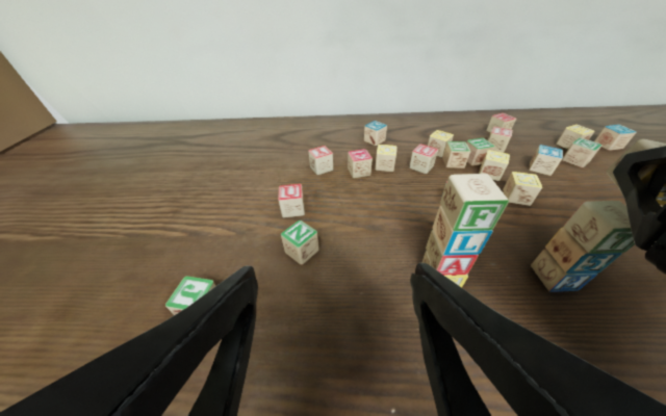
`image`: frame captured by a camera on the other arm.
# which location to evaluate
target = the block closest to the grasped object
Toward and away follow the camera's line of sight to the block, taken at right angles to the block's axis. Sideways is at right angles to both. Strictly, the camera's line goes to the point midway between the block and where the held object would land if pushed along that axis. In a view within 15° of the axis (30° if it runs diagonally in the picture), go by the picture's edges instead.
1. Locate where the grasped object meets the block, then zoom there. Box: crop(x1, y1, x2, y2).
crop(526, 120, 666, 260)
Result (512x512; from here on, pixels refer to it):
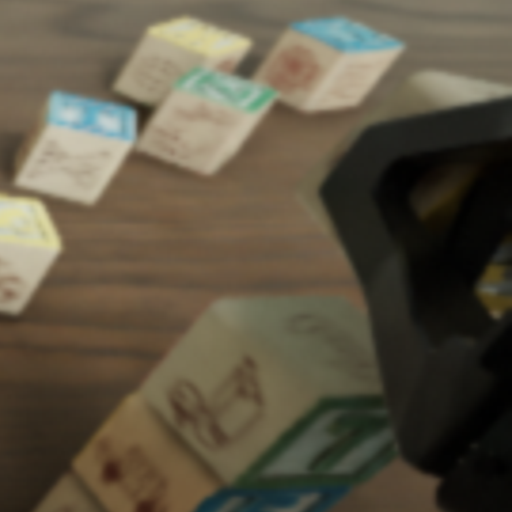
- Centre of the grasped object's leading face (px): [401, 253]
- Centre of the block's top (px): [336, 341]
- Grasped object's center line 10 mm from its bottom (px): [448, 214]
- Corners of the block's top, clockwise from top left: [213, 296], [344, 292], [474, 392], [327, 397]
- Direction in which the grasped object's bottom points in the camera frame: [-0.09, 0.71, 0.70]
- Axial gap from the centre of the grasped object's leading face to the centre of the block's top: 0.020 m
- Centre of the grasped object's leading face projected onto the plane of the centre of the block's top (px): [330, 326]
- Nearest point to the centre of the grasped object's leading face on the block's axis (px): [409, 269]
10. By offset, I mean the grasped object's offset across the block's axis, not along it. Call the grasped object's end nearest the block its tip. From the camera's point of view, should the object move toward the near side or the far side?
Toward the near side.
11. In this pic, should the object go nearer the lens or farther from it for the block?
Nearer
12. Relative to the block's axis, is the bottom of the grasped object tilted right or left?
Left
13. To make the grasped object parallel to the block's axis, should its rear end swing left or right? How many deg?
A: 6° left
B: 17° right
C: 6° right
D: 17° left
A
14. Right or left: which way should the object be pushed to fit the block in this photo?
It should be pushed to the right.
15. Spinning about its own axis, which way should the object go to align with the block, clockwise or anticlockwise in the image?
It should go anticlockwise.
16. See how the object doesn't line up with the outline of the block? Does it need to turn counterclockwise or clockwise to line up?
counterclockwise
